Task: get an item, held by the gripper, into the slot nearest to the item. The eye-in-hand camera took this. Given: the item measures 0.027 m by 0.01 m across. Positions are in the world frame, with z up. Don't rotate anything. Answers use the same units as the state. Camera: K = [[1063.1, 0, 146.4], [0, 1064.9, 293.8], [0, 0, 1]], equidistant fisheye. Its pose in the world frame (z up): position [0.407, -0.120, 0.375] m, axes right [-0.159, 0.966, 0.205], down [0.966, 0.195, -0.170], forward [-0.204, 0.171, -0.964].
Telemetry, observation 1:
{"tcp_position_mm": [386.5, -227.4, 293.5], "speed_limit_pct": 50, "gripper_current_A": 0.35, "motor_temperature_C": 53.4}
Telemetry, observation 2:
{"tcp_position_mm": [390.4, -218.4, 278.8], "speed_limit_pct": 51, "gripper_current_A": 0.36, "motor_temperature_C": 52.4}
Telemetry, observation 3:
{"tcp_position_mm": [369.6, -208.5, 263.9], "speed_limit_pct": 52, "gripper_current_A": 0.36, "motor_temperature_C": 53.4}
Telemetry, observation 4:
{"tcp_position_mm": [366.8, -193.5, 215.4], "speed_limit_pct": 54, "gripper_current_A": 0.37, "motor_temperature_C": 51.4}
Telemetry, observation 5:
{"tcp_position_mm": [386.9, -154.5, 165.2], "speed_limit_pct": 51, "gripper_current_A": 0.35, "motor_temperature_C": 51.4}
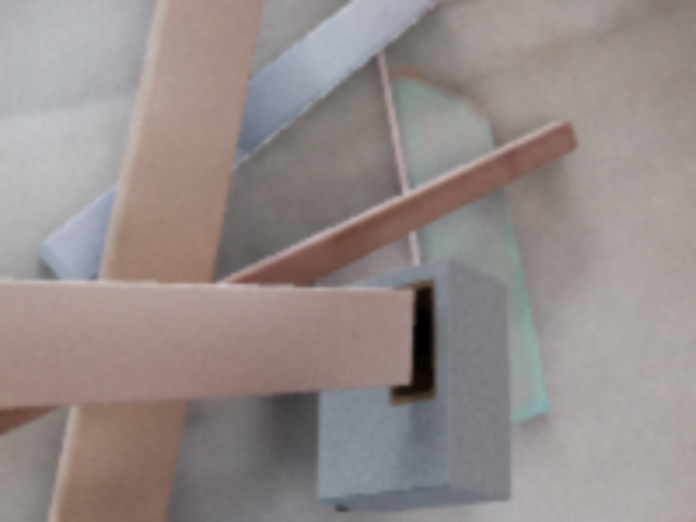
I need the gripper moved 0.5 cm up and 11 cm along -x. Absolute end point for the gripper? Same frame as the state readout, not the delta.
[276.9, -154.5, 170.2]
